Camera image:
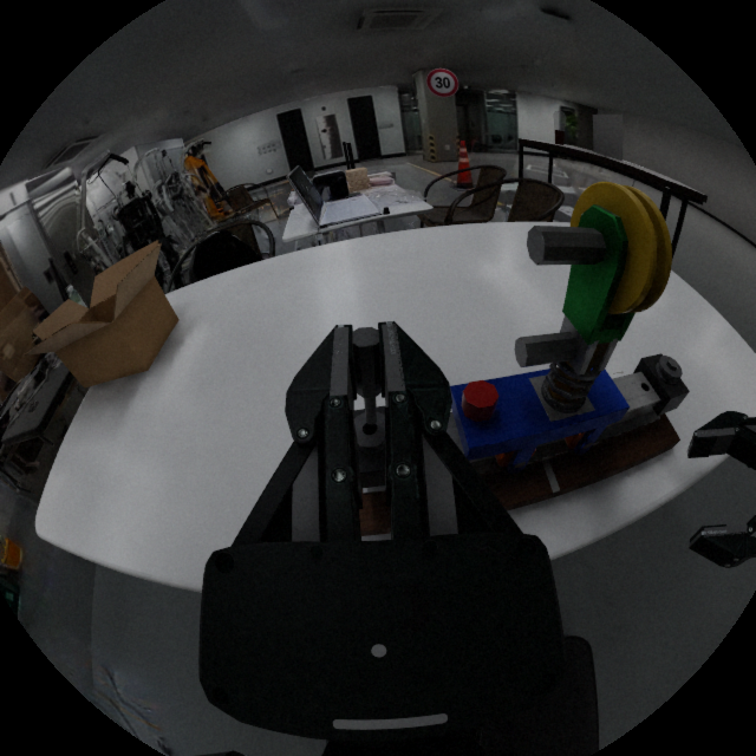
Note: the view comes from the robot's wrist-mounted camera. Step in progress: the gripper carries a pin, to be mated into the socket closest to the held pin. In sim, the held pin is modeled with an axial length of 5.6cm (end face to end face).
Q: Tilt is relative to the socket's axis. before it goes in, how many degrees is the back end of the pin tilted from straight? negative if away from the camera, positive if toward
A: -3°
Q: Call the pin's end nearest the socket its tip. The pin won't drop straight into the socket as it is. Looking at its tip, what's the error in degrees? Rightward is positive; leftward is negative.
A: -7°
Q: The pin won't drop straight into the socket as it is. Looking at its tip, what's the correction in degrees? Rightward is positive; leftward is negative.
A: +7°
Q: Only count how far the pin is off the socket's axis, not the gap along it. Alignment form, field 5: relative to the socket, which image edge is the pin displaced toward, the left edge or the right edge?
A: Right edge
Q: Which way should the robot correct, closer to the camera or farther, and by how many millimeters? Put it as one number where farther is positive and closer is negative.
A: -1.4 mm
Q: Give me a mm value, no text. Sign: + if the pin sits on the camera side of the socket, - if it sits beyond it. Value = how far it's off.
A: -1.4
